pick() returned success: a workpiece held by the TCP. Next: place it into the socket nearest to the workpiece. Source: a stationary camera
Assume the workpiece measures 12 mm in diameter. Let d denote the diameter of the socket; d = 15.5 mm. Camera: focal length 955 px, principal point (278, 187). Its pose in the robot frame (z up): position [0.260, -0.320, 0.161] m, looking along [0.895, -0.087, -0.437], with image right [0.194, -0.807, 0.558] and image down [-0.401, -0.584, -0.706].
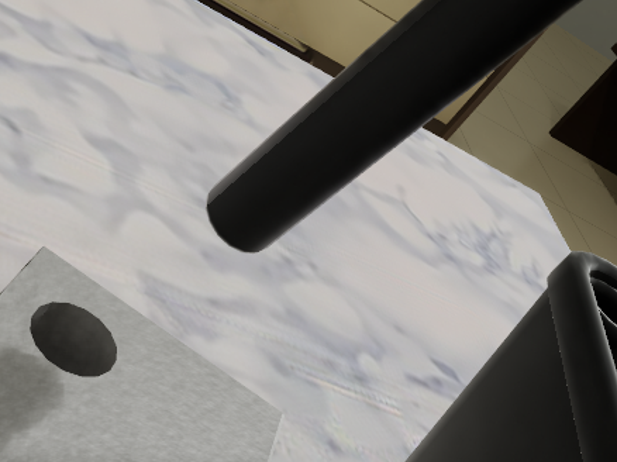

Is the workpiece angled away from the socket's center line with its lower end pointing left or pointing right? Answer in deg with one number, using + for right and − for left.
-9
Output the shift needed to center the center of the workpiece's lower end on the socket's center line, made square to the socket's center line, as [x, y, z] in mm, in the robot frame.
[-0.6, 9.1, 0.0]
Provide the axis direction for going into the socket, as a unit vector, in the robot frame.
[0.00, 0.00, -1.00]
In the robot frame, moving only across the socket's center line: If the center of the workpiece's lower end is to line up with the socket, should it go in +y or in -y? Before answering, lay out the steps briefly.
Move right ≈ -9.1 mm, along [-0.04, -1.00, 0.00]
Move away from the camera ≈ -1.0 mm, along [1.00, -0.04, 0.00]
y: -9.1 × -1.0 + -1.0 × -0.04 = 9.1 mm
=> +y
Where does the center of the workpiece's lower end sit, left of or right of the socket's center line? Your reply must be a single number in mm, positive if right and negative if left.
9.1
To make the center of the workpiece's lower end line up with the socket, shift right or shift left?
left
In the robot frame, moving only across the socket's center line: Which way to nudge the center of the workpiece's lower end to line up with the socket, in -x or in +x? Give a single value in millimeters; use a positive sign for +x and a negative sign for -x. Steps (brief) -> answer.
Move right ≈ -9.1 mm, along [-0.04, -1.00, 0.00]
Move away from the camera ≈ -1.0 mm, along [1.00, -0.04, 0.00]
x: -9.1 × -0.04 + -1.0 × 1.0 = -0.6 mm
=> -0.6
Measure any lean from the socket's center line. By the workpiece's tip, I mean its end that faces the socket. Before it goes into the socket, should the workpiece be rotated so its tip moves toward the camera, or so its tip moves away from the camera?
It should be rotated so its tip moves toward the camera.
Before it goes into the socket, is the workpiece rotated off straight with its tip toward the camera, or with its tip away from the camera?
It's rotated with its tip away from the camera.
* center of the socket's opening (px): (74, 338)
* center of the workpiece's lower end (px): (237, 219)
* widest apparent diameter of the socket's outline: 96 px
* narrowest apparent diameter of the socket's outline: 63 px
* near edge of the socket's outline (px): (53, 364)
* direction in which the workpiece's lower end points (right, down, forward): [-0.63, 0.52, 0.58]
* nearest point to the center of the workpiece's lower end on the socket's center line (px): (186, 185)
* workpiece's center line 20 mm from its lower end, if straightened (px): (314, 120)
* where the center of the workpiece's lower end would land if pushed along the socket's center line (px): (121, 367)
